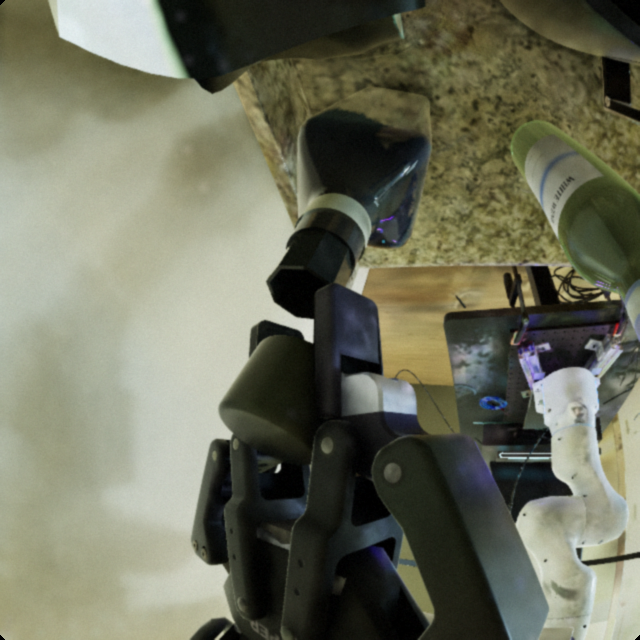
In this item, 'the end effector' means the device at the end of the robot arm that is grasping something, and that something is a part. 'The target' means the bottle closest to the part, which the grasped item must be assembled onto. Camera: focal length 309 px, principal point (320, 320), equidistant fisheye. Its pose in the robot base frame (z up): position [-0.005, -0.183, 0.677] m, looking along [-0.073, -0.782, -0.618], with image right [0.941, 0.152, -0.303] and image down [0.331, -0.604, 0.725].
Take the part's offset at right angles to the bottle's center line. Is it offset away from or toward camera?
Away
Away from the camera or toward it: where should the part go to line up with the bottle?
Toward it
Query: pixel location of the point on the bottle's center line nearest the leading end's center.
(274, 347)
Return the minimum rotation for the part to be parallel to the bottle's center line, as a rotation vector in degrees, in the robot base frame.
[4, 4, 0]
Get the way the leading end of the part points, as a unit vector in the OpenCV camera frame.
[0.36, -0.65, 0.67]
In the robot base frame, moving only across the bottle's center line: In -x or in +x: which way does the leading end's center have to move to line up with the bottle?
-x
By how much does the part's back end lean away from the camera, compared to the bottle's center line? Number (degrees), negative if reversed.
-3
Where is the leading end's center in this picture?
(301, 371)
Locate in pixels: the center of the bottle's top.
(301, 294)
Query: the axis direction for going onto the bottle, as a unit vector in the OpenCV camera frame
[0.30, -0.73, 0.62]
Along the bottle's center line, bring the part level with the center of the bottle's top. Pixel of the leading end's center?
(323, 317)
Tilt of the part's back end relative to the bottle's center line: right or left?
left
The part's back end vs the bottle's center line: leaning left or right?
left
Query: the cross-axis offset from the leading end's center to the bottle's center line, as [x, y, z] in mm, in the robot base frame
[-9.8, 7.9, 0.0]
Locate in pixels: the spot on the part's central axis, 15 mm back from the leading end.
(281, 409)
